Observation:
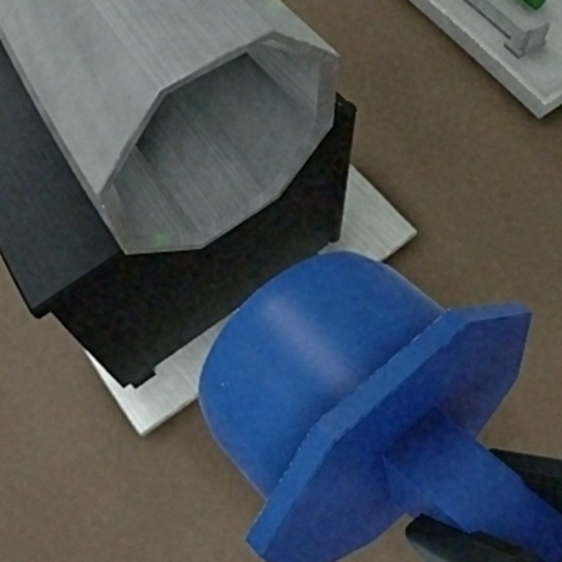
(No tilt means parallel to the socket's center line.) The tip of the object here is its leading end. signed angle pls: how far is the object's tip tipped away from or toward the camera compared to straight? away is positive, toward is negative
+15°
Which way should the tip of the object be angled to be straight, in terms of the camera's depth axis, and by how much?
Toward the camera, 15°
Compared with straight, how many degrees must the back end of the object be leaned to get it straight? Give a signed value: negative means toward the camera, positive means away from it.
+15°
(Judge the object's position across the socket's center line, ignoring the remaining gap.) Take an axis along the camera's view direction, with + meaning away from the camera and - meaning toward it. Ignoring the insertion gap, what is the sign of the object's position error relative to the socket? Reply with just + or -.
+
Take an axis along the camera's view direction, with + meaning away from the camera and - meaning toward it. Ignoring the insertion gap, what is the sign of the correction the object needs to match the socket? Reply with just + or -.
-
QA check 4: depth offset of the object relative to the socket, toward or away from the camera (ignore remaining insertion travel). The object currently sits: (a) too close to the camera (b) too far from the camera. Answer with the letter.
b
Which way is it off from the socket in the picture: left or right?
Left
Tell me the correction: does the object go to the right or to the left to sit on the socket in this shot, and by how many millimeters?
To the right, 14.9 millimeters
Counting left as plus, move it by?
-14.9 mm
